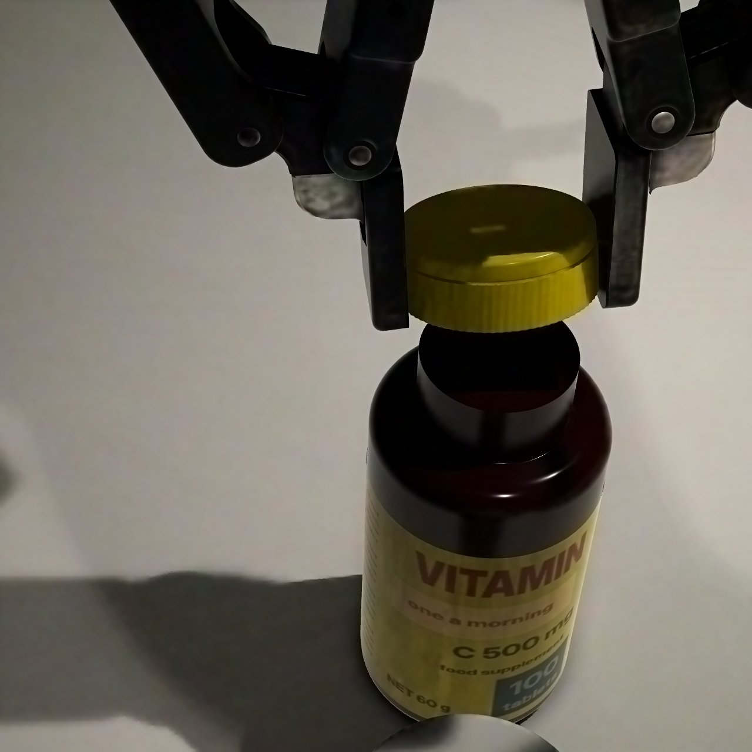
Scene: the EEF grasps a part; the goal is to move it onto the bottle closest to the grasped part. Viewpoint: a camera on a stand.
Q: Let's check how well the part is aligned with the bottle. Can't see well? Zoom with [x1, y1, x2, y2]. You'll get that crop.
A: [280, 150, 640, 510]
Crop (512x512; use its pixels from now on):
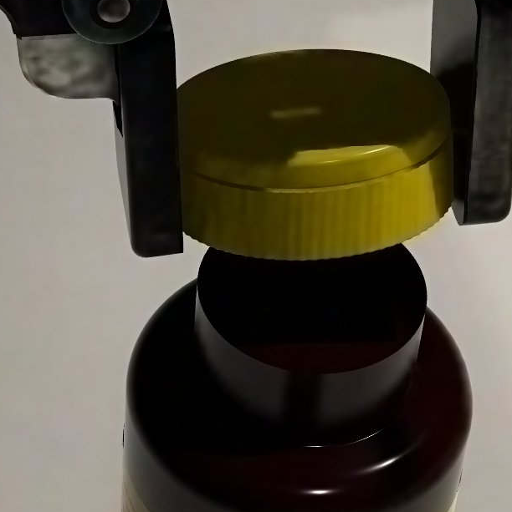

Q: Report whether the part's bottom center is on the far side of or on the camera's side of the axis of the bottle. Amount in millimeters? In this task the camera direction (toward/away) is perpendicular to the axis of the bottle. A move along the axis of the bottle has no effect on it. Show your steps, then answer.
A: Bottom at [309, 195], bottle at [312, 287]
Gap along the axis ≈ 8.9 mm
Pushed straight on, it lands at [303, 241]
Its miss has a component of 45.1 px away from the camera
Scale that way ≈ 5.08 px/mm
Offset = 45.1 / 5.08 = 8.9 mm
Answer: far side, 8.9 mm

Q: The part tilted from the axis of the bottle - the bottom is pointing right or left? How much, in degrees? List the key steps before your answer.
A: Bottom at [309, 195]
10 mm back along its center line: [306, 130]
If it were straight, that would be at [315, 143]
The difference has a component of 10.6 px left
At about 7.36 px/mm, that's 10.6 / 7.36 = 1.4 mm
Its back end leans asin(1.4 / 10) = 8° that way, so its bottom points right
Answer: right, 8°

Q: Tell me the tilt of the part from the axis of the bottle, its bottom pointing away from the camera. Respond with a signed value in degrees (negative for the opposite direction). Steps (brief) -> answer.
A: Bottom at [309, 195]
10 mm back along its center line: [306, 130]
If it were straight, that would be at [315, 143]
The difference has a component of 15.2 px away from the camera
At about 4.95 px/mm, that's 15.2 / 4.95 = 3.1 mm
Its back end leans asin(3.1 / 10) = 18° that way, so its bottom points towards the camera
Answer: -18

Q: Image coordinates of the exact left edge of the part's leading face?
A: [166, 198]

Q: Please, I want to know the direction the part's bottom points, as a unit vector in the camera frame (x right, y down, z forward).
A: [0.08, 0.88, 0.48]
